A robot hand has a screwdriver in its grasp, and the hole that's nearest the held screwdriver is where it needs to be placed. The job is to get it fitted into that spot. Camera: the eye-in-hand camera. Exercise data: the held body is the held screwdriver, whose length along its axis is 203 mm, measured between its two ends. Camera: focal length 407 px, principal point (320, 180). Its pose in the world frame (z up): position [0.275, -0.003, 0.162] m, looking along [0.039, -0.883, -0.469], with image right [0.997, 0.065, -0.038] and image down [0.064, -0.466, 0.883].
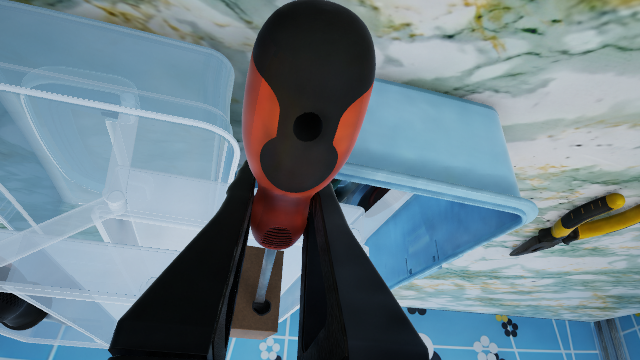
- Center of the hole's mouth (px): (261, 306)
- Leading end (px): (258, 303)
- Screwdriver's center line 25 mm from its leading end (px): (261, 290)
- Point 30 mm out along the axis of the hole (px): (272, 296)
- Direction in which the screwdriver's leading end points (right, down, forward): [-0.19, 0.55, 0.81]
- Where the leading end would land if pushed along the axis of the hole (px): (257, 304)
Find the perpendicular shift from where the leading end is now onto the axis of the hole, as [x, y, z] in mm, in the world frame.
[2.5, -0.7, 0.7]
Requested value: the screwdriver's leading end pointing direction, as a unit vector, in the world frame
[-0.12, -0.99, 0.11]
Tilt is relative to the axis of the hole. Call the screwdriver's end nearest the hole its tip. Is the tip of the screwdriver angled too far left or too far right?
Too far right
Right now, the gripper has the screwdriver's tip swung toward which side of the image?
Right
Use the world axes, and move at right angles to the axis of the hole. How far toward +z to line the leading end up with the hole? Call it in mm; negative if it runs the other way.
1
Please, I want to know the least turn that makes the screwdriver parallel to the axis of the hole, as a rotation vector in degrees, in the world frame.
[6, -2, -8]
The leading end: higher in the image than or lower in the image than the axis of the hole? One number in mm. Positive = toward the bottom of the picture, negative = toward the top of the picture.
-1
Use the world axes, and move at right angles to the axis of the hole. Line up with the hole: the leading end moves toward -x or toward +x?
+x
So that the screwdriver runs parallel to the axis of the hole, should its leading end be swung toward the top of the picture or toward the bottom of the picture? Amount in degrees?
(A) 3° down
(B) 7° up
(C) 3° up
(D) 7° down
B
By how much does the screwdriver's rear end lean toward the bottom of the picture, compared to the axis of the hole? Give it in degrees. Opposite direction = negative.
-7
